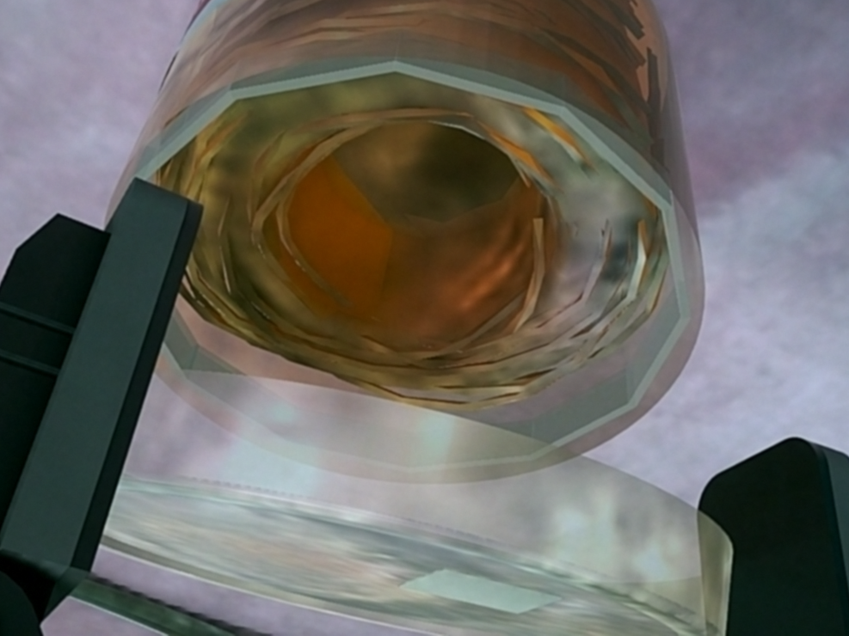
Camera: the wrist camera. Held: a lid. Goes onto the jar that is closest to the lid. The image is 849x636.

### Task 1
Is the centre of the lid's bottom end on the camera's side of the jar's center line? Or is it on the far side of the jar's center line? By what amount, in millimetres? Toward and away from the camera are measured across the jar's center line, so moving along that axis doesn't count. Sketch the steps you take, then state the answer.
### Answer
Leading end at (379, 496), jar at (403, 302)
Gap along the axis ≈ 27.3 mm
Pushed straight on, it lands at (402, 337)
Its miss has a component of 35.4 px away from the camera
Scale that way ≈ 4.74 px/mm
Offset = 35.4 / 4.74 = 7.5 mm
So: 7.5 mm to the far side
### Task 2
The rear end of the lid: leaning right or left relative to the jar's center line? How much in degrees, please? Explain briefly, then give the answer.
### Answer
Leading end at (379, 496)
10 mm back along its center line: (361, 576)
If it were straight, that would be at (369, 566)
The difference has a component of 7.2 px left
At about 8.19 px/mm, that's 7.2 / 8.19 = 0.9 mm
Its rear end leans asin(0.9 / 10) = 5° that way, so its leading end points right
So: 5° left
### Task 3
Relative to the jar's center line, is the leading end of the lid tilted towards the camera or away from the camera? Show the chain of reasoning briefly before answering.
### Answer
If it were straight, the lid would be seen about 56° from end-on
It's seen about 79° from end-on
Its rear end leans 79 - 56 = 23° away from the camera, so its leading end points towards the camera
So: towards
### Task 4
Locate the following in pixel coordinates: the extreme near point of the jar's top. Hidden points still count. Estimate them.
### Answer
(437, 68)
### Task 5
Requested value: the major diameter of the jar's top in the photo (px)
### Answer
567
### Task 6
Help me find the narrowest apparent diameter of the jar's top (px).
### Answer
396
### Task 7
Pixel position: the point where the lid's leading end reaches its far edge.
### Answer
(381, 552)
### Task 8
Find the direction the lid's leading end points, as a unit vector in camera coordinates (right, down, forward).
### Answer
[0.19, -0.88, 0.44]
